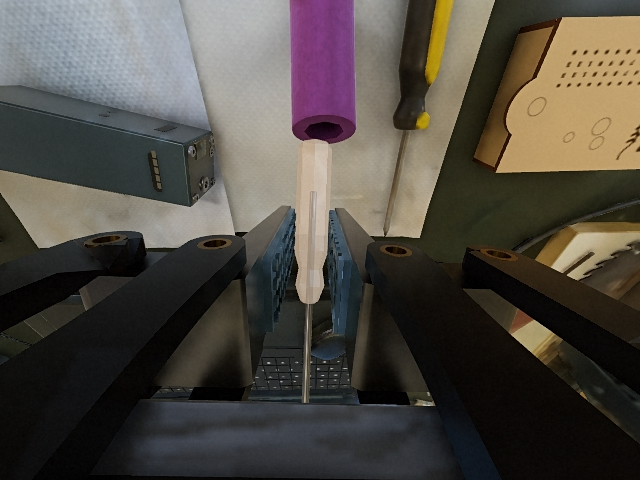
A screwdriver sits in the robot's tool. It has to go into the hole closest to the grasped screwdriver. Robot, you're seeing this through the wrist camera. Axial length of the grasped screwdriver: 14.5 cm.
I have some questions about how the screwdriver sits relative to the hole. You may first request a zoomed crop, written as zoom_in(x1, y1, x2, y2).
zoom_in(250, 80, 440, 270)
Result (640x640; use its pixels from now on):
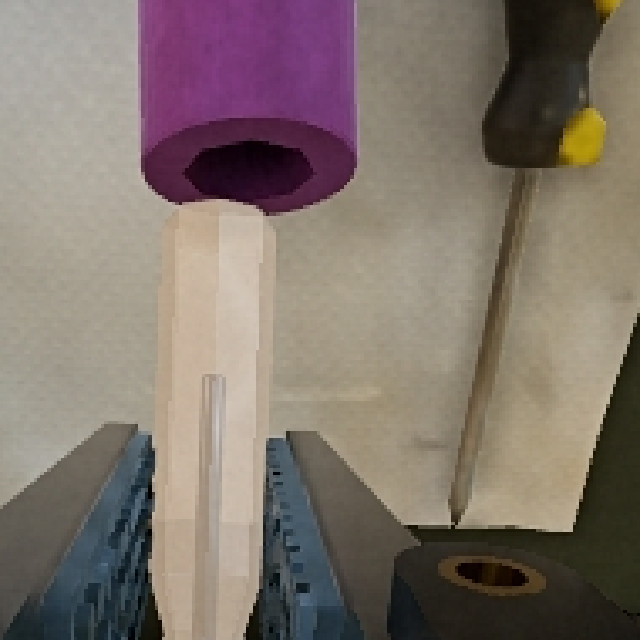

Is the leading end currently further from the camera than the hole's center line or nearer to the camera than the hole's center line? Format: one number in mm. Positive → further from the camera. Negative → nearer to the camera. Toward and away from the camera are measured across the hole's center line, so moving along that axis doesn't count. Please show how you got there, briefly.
Leading end at [220, 219], hole at [249, 173]
Gap along the axis ≈ 5.2 mm
Pushed straight in, it lands at [219, 181]
Its miss has a component of 7.6 px further from the camera
Scale that way ≈ 3.31 px/mm
Offset = 7.6 / 3.31 = 2.3 mm
Final answer: +2.3

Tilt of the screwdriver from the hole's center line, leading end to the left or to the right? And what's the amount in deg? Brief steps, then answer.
Leading end at [220, 219]
50 mm back along its center line: [205, 576]
If it were straight, that would be at [226, 576]
The difference has a component of 20.5 px to the left
At about 7.14 px/mm, that's 20.5 / 7.14 = 2.9 mm
Its back end leans asin(2.9 / 50) = 3° that way, so its leading end points to the right
Final answer: Right, 3°

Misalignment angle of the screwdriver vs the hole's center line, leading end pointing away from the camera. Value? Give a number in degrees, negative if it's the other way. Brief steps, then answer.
If it were straight, the screwdriver would be seen about 68° from end-on
It's seen about 67° from end-on
Its back end leans 68 - 67 = 1° nearer to the camera, so its leading end points further from the camera
Final answer: +1

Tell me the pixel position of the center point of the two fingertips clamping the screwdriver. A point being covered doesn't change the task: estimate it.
[208, 512]

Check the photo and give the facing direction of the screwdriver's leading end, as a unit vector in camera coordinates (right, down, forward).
[0.04, -1.00, 0.01]
